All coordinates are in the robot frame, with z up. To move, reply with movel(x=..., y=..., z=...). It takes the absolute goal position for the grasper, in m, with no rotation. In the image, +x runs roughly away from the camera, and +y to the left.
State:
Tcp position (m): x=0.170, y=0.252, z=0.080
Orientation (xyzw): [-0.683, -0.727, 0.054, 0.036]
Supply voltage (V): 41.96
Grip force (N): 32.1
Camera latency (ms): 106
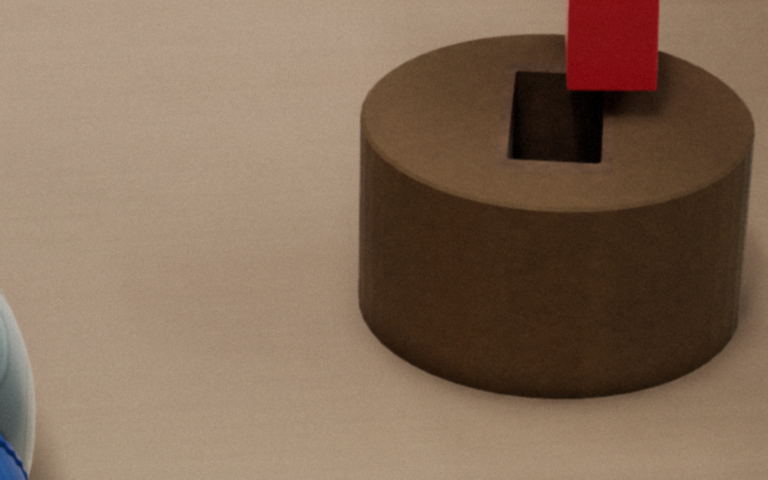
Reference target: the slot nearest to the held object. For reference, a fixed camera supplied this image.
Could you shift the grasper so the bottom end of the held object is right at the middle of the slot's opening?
movel(x=0.153, y=0.262, z=0.076)
